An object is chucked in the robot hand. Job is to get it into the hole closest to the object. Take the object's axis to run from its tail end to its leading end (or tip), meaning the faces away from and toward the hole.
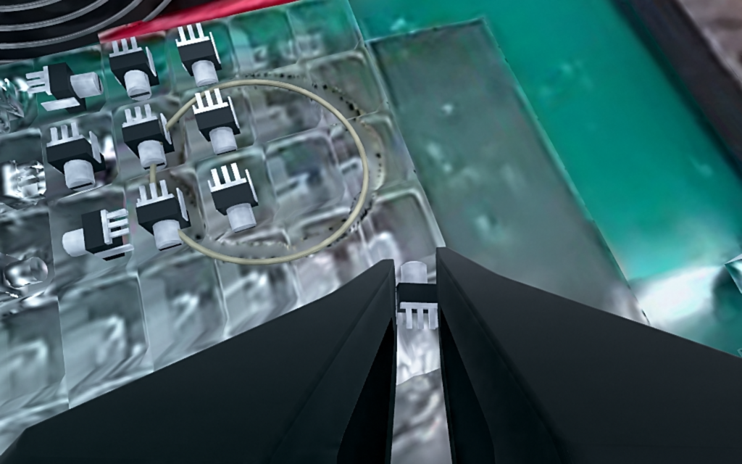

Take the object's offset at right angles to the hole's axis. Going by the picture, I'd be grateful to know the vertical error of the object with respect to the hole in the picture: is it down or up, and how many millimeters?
Up, 2.2 mm

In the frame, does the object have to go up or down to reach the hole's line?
It has to go down in the frame.

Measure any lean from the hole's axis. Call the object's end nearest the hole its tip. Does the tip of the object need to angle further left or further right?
Further right

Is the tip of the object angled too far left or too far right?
Too far left

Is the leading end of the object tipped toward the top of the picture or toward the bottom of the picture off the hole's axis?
down

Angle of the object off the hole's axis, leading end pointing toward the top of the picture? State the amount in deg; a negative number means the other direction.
-5
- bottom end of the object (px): (410, 303)
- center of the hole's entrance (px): (431, 313)
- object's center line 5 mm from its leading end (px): (415, 298)
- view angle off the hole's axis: 14°
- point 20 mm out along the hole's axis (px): (449, 298)
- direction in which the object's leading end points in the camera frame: [-0.13, 0.41, 0.90]
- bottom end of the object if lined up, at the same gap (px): (433, 312)
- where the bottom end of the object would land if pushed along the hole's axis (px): (410, 304)
